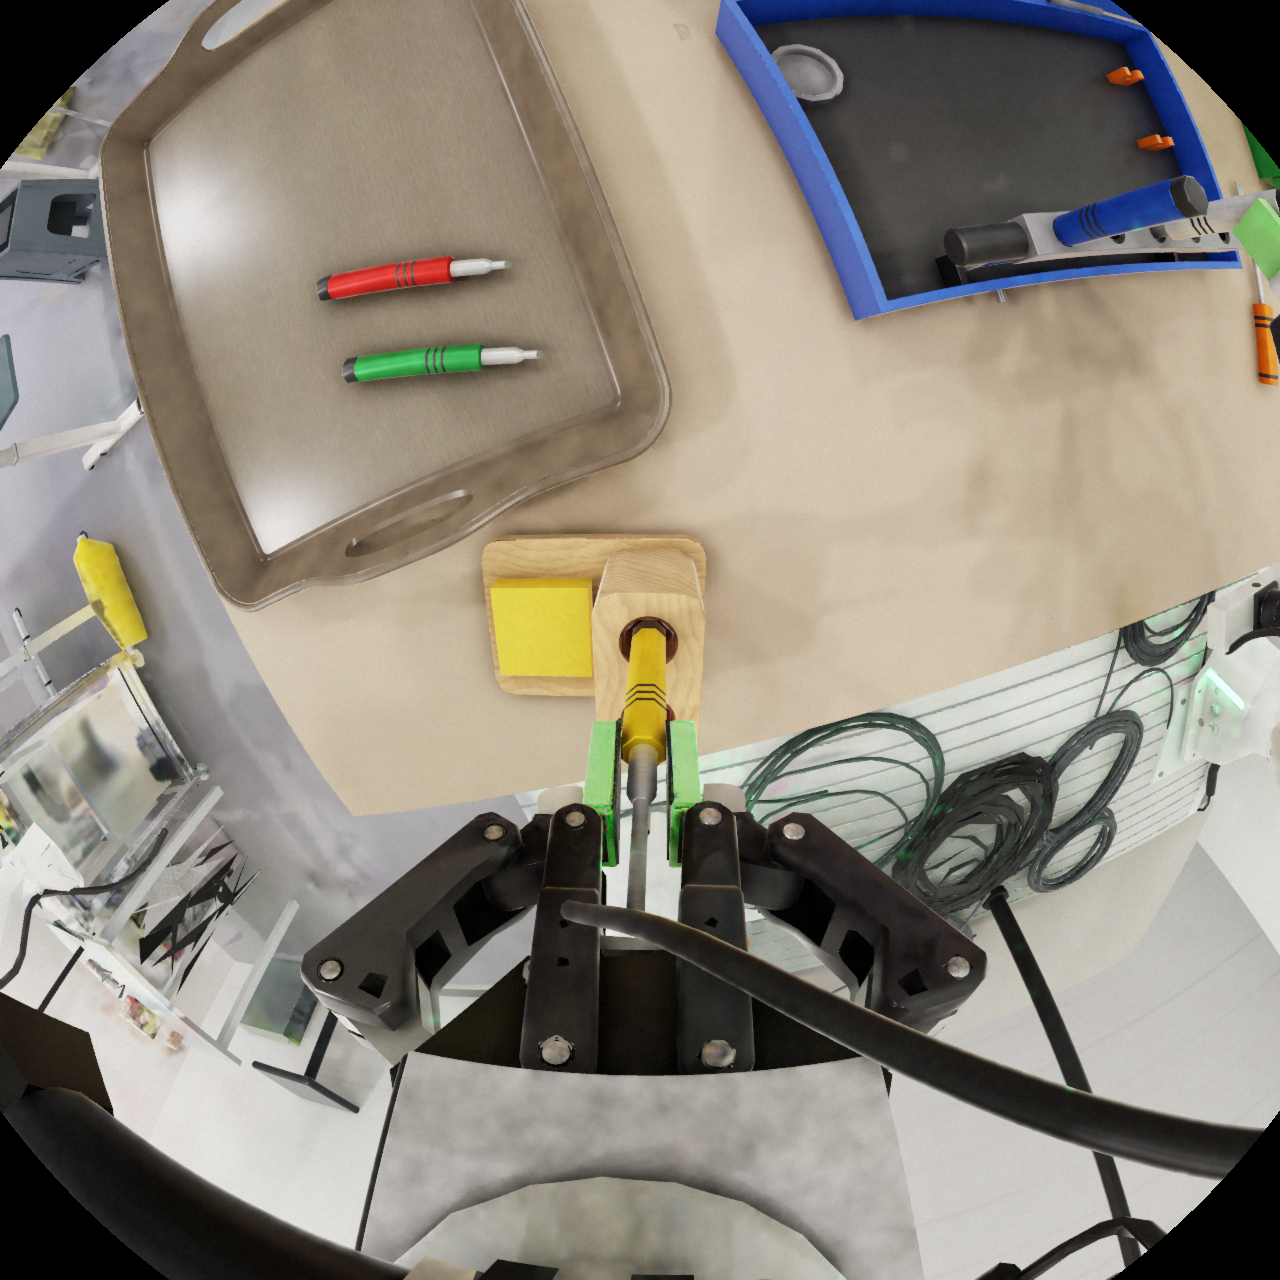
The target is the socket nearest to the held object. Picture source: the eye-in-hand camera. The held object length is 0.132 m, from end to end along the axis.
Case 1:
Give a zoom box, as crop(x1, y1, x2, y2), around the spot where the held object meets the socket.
crop(590, 570, 750, 730)
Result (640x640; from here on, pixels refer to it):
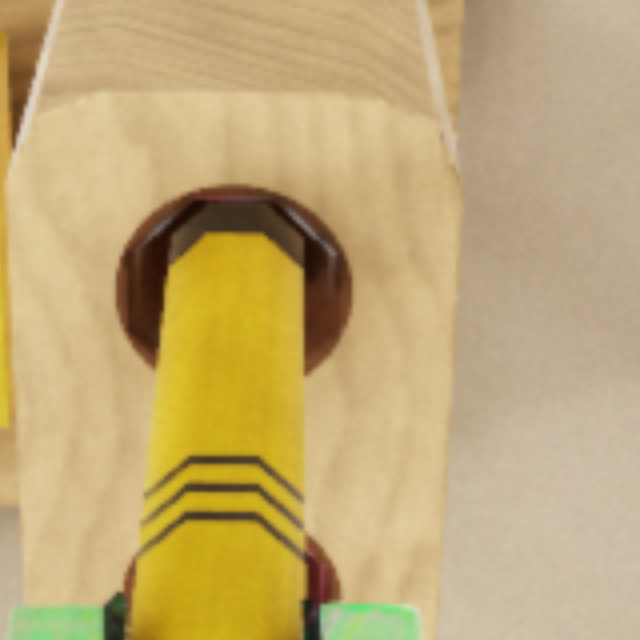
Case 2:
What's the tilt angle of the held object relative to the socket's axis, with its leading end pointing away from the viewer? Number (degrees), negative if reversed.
-1.7
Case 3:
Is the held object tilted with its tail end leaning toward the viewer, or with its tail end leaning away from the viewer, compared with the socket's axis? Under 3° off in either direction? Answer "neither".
neither
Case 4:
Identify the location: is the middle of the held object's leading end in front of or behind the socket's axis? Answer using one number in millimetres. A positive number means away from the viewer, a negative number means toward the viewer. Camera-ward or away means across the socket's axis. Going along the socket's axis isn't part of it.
-5
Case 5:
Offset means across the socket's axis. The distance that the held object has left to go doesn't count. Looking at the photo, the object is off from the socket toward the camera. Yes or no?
Yes
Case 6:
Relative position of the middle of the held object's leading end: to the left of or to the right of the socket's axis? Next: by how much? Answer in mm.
0 mm
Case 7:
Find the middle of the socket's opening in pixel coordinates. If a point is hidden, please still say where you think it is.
[233, 293]
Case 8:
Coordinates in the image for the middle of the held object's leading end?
[237, 256]
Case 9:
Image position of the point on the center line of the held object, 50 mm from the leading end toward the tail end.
[223, 539]
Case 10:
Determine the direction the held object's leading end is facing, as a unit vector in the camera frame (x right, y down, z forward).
[0.04, -0.47, 0.88]
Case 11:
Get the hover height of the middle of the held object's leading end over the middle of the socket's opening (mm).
2 mm
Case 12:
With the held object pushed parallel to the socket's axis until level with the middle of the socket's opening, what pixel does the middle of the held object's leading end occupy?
[237, 247]
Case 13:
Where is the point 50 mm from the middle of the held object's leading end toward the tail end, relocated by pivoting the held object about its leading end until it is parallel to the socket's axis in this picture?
[228, 524]
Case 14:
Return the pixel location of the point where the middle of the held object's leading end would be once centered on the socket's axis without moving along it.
[233, 303]
